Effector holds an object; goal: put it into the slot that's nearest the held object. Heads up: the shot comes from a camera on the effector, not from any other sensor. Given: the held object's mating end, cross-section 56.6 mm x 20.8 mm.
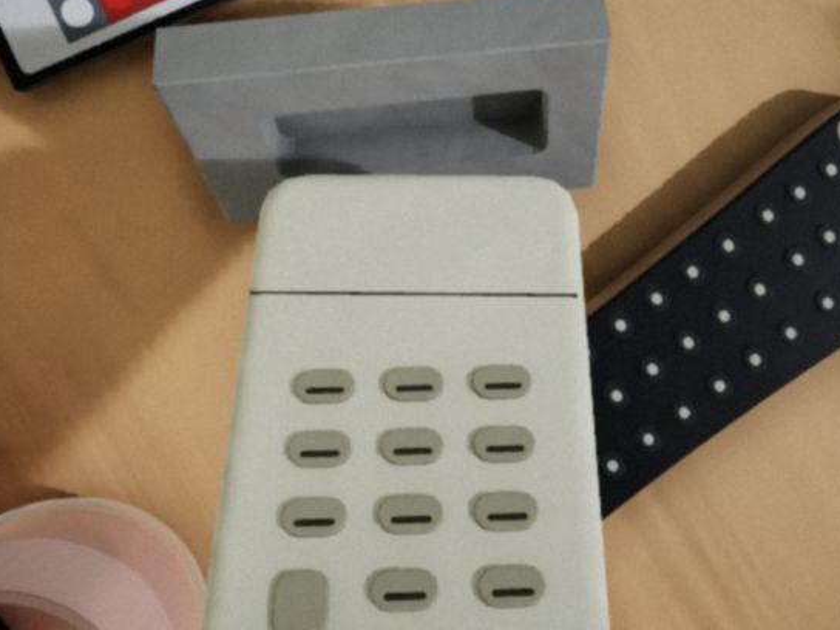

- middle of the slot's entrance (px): (409, 135)
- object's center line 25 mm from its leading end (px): (418, 316)
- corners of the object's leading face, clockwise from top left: (282, 169), (554, 169), (546, 232), (298, 233)
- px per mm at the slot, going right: 4.8
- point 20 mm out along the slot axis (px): (414, 218)
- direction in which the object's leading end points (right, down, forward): [-0.02, -0.83, 0.56]
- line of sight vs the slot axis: 54 deg
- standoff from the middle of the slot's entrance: 2.2 cm
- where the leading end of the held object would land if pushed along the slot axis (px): (414, 110)
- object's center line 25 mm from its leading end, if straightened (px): (429, 322)
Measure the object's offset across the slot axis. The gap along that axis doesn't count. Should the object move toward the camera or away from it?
away
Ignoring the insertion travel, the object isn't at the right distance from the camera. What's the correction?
Move it farther from the camera.
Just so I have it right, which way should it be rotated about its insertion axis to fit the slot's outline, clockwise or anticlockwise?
Anticlockwise
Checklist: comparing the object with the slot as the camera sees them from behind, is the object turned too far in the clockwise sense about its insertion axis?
Yes
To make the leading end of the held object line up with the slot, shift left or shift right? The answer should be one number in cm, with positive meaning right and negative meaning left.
-0.1
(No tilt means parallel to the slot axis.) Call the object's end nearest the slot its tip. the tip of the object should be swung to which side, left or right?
left
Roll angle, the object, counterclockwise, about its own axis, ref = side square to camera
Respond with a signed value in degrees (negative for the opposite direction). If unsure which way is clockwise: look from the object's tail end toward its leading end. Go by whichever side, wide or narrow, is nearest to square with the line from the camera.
3
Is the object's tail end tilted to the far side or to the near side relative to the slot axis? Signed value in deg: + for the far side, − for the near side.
-6
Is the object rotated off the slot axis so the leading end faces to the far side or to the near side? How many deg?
6 deg to the far side
